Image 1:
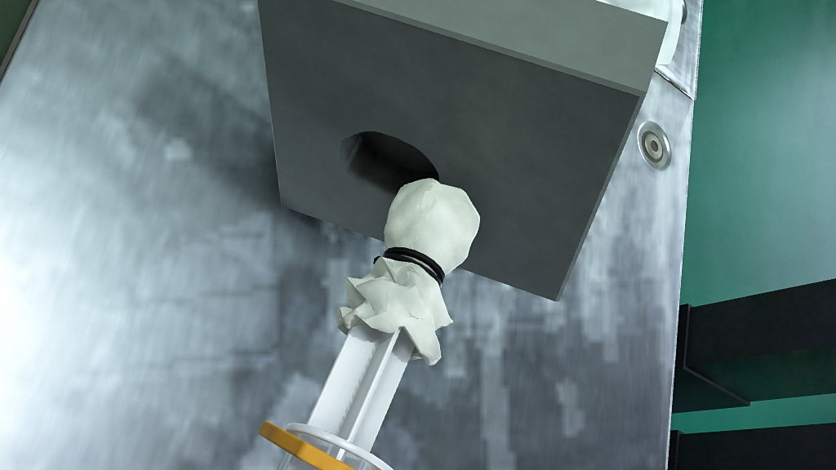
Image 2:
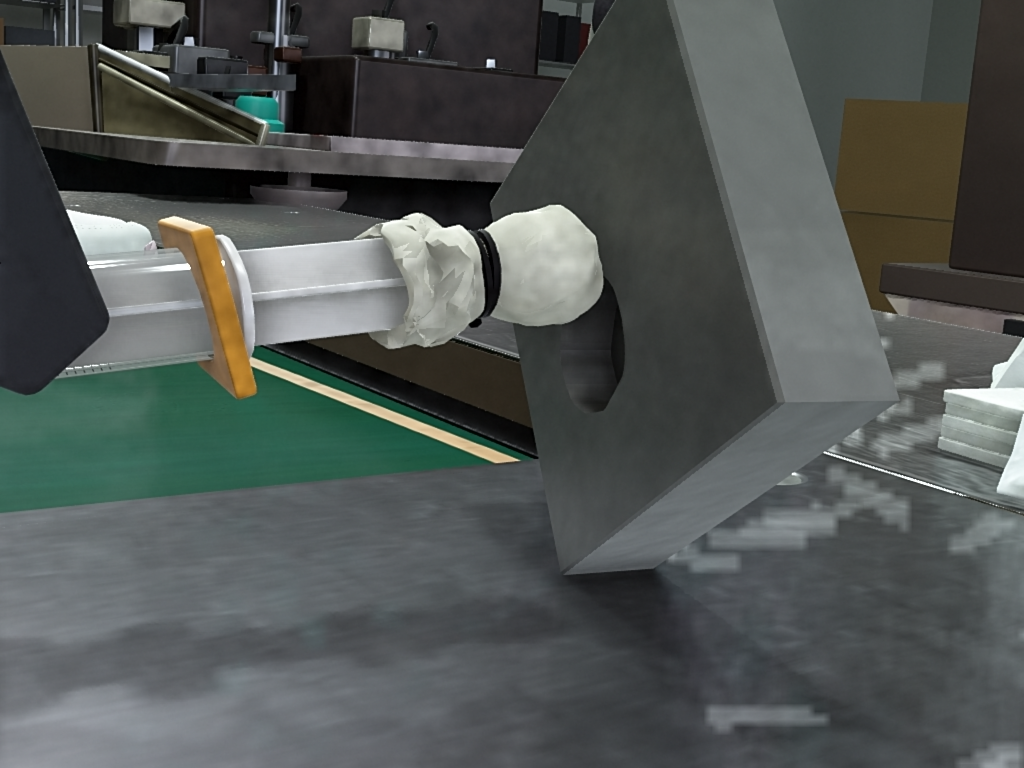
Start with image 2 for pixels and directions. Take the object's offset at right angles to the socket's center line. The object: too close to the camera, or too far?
Too close
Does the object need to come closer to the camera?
No.
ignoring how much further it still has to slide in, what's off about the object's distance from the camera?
it's too close
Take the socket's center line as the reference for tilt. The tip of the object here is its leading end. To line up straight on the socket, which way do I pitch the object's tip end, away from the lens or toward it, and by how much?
Toward the lens, 2°
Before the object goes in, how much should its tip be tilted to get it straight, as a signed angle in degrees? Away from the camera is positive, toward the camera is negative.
-2°
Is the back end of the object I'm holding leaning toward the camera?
Yes.
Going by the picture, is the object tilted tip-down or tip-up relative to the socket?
tip-up
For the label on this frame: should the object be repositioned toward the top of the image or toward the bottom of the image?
Bottom
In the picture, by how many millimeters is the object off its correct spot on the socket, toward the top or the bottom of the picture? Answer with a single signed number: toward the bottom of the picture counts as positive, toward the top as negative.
-13 mm
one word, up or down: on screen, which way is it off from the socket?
up
